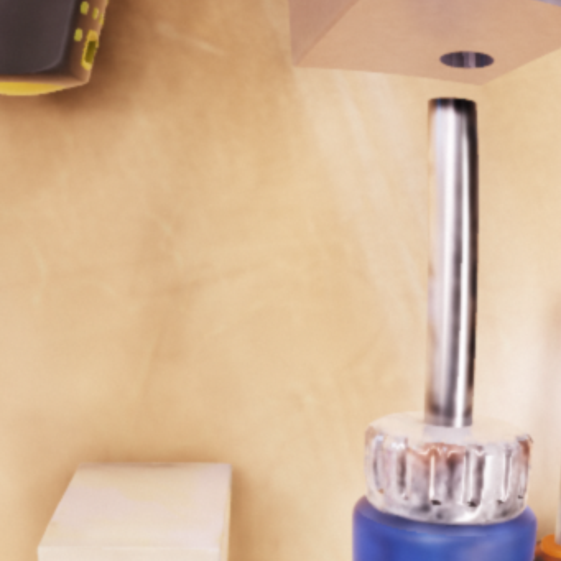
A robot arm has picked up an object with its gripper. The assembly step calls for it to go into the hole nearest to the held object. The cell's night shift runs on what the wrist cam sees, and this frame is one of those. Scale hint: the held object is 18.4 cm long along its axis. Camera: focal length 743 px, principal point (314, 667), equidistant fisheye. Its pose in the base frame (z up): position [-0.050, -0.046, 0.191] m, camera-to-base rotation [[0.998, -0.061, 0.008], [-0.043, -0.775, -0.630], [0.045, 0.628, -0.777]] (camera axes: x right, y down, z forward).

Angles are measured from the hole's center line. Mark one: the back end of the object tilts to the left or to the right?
left

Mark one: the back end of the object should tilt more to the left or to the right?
right

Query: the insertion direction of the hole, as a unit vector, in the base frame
[0.00, 0.98, -0.22]

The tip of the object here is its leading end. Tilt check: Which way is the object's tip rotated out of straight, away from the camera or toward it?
The tip is rotated 3° toward the camera.

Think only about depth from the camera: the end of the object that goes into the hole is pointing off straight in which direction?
Toward the camera

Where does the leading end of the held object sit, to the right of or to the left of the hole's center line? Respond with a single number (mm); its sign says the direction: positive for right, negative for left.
-2.9

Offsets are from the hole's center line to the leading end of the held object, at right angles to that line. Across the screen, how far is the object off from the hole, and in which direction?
2.9 mm to the left

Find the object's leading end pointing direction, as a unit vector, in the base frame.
[0.03, 0.99, -0.16]

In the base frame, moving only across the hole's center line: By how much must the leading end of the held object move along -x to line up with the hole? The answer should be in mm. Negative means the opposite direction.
-3.4

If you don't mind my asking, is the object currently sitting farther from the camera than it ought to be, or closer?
closer

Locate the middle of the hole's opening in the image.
(467, 60)

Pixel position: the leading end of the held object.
(452, 102)

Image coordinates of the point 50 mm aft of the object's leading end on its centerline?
(449, 387)

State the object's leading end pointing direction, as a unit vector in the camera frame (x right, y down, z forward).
[-0.02, -0.87, -0.50]

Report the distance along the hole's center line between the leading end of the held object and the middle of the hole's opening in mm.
8.8 mm

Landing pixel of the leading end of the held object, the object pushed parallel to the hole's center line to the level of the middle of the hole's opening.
(448, 56)

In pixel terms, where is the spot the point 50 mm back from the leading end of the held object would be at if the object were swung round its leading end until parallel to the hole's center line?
(463, 390)
